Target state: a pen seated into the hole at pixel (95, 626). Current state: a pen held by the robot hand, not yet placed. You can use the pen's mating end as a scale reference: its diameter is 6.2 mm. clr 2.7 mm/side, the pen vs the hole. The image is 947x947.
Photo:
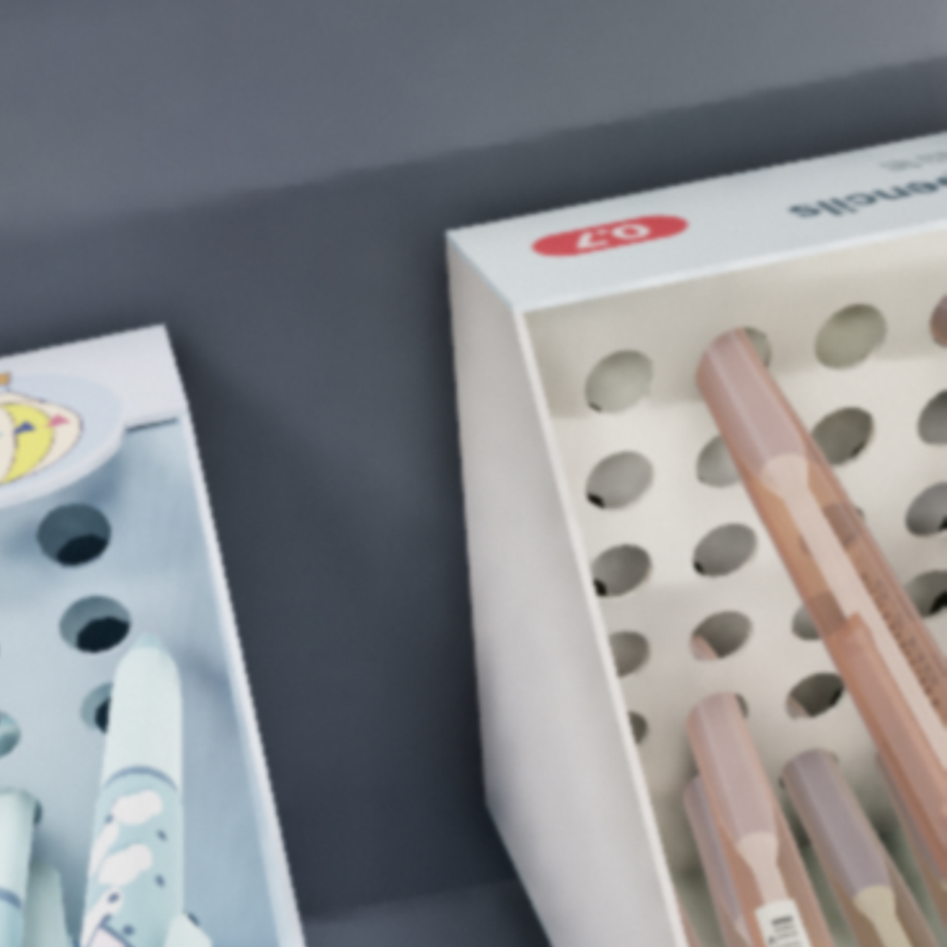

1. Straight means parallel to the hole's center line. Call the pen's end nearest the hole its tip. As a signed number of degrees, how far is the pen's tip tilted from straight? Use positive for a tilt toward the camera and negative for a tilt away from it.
-10°
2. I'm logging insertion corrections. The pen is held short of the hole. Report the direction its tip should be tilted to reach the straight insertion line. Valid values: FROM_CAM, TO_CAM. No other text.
TO_CAM
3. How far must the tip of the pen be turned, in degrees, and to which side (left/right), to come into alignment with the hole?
7 degrees, left
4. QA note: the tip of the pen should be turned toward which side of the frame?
Left
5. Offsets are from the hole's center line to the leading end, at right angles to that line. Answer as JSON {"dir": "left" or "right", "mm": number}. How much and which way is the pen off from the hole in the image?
{"dir": "right", "mm": 8.2}
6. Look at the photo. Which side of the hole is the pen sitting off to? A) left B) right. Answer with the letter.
B
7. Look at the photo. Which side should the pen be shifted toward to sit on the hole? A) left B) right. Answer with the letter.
A
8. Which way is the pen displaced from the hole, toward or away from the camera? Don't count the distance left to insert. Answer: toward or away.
away
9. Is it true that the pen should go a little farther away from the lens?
No
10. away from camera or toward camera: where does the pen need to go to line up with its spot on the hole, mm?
toward camera, 1.6 mm
